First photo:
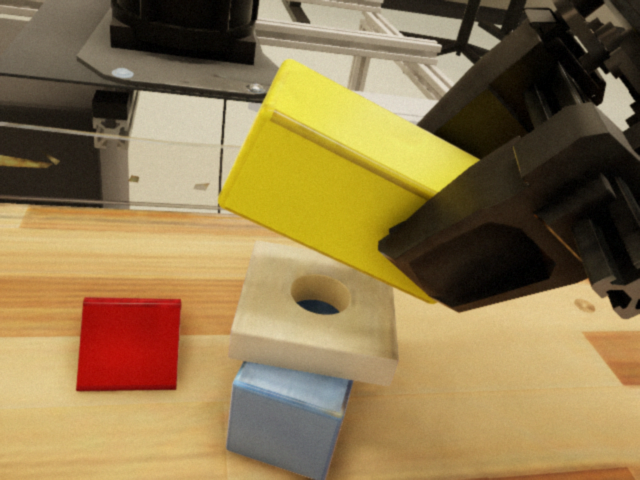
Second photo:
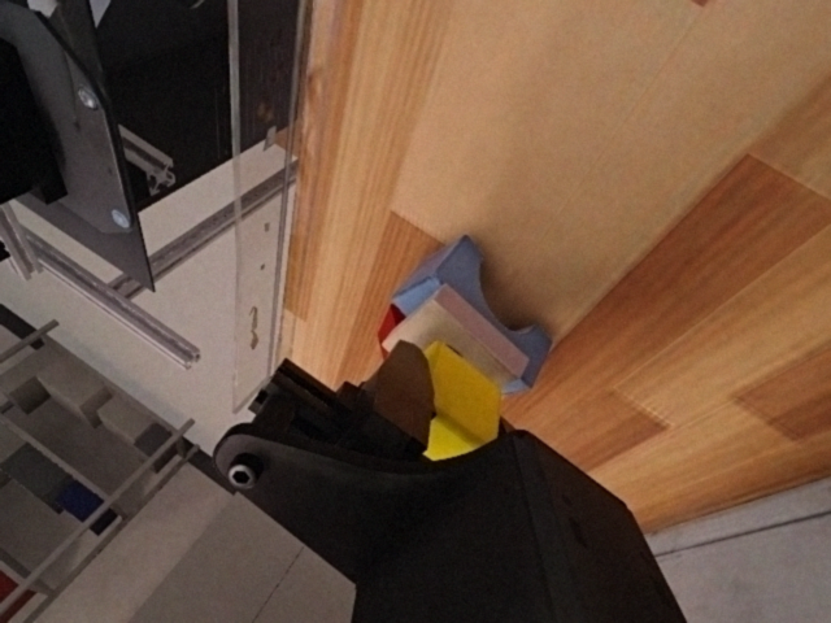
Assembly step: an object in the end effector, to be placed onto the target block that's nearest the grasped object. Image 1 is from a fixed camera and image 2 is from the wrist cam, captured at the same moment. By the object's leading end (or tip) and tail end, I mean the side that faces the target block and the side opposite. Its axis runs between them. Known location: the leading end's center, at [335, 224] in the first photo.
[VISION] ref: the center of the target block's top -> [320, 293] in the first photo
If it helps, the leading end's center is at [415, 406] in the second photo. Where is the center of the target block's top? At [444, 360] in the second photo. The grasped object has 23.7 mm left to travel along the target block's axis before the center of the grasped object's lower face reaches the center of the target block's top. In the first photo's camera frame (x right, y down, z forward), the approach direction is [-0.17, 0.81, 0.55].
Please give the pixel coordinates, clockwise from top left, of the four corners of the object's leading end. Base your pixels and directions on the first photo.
[242, 145], [430, 238], [434, 309], [213, 208]

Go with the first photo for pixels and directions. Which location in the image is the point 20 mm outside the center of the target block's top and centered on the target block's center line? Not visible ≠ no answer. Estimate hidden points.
[332, 235]

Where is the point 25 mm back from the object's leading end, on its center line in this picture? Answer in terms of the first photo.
[384, 153]

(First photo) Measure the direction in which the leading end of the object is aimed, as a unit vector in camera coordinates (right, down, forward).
[-0.45, 0.65, 0.62]

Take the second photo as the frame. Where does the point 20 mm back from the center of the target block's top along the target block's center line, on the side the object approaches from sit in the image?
[420, 398]

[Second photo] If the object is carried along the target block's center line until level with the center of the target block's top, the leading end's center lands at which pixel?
[445, 361]

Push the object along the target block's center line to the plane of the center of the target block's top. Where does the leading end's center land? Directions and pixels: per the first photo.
[319, 293]

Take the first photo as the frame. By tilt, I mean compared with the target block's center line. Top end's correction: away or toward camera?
away

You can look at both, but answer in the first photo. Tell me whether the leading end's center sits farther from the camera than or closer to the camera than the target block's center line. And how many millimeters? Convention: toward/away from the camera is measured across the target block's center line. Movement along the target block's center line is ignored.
0 mm

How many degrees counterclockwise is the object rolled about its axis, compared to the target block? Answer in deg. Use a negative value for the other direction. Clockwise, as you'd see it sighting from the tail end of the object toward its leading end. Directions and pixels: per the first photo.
-1.4

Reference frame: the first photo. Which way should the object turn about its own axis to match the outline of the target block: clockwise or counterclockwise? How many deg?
Counterclockwise, 1.4°

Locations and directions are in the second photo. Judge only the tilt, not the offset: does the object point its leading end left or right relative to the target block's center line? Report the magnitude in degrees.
Left, 11.6°
